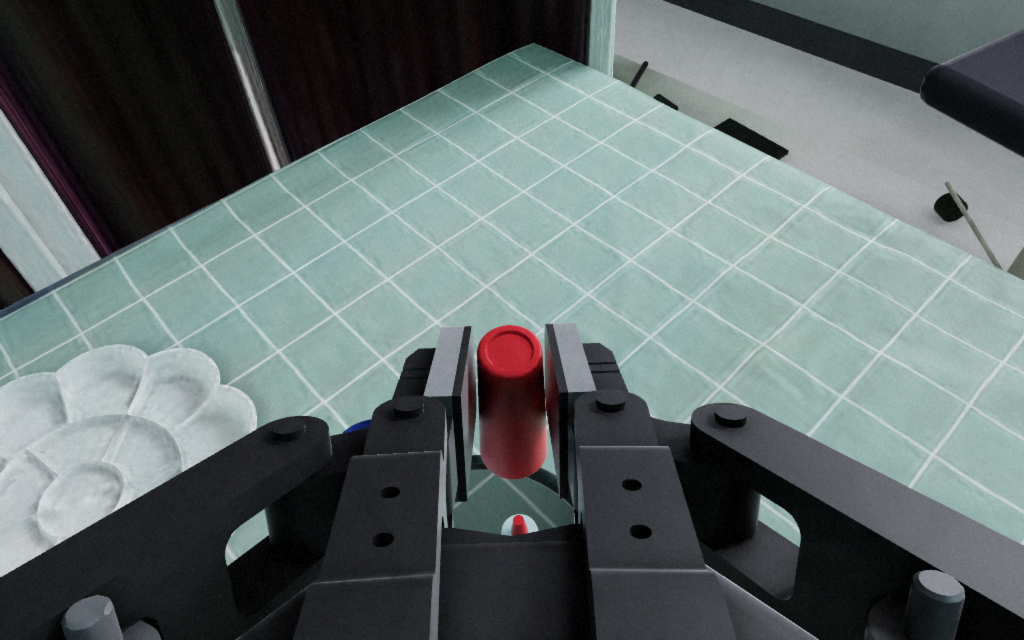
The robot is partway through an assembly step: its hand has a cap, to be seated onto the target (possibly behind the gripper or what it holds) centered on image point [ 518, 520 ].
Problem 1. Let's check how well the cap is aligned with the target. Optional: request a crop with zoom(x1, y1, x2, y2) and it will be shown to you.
zoom(400, 370, 630, 600)
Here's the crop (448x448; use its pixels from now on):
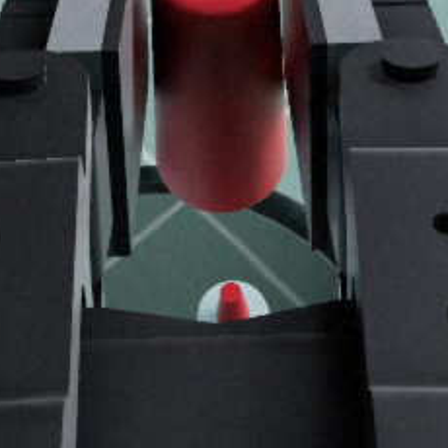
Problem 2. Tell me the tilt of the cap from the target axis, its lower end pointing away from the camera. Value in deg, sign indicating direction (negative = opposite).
4
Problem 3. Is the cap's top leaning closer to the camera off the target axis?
Yes
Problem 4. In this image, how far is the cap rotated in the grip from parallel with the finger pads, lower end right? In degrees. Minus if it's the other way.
0
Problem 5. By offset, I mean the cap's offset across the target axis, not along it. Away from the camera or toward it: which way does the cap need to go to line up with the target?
toward
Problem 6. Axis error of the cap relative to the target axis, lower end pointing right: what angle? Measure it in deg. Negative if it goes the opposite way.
-1
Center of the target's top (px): (231, 292)
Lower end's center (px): (221, 152)
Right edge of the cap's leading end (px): (287, 146)
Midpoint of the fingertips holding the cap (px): (214, 14)
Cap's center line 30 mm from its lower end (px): (216, 31)
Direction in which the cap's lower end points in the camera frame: [0.02, 0.60, 0.80]
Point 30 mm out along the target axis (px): (220, 186)
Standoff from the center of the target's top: 23.9 mm
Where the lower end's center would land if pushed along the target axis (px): (229, 237)
